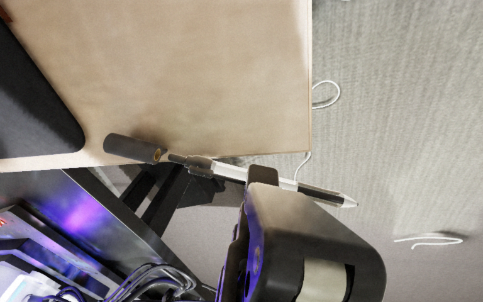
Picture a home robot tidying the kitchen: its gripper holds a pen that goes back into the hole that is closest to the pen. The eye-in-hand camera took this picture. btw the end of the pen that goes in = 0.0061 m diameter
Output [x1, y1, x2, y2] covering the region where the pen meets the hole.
[140, 90, 240, 190]
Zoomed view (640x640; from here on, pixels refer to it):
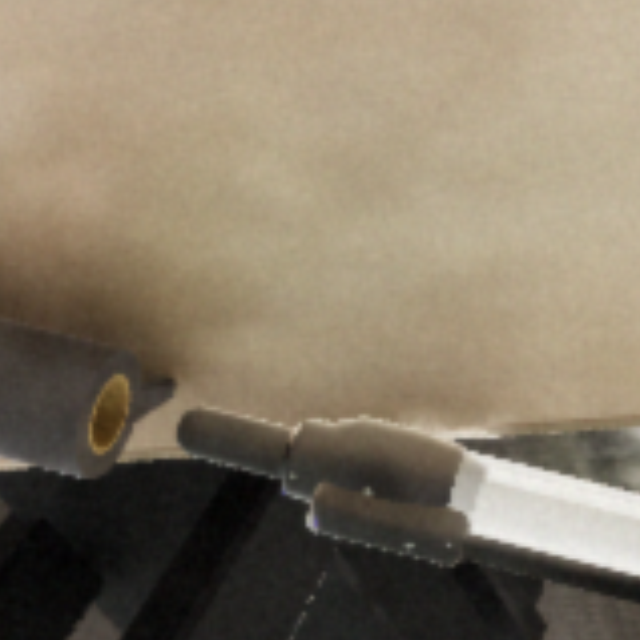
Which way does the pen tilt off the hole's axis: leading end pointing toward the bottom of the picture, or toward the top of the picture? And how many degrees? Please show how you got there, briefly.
Leading end at [183, 427]
50 mm back along its center line: [600, 531]
If it were straight, that would be at [600, 531]
The difference has a component of 0.0 px toward the top of the picture
At about 8.69 px/mm, that's 0.0 / 8.69 = 0.0 mm
Its tail end leans asin(0.0 / 50) = 0° that way
So: 0°
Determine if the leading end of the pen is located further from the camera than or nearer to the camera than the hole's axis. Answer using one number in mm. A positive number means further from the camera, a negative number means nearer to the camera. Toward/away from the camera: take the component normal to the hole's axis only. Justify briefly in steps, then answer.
Leading end at [183, 427], hole at [110, 414]
Gap along the axis ≈ 7.5 mm
Pushed straight in, it lands at [120, 411]
Its miss has a component of 9.3 px further from the camera
Scale that way ≈ 3.56 px/mm
Offset = 9.3 / 3.56 = 2.6 mm
So: 2.6
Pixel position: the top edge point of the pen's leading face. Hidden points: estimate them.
[190, 402]
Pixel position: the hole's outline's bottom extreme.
[99, 449]
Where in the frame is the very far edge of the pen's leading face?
[191, 429]
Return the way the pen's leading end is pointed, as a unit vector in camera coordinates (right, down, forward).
[-0.97, -0.24, 0.01]
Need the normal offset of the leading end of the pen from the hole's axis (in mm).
2.7 mm
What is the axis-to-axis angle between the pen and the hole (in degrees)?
0°
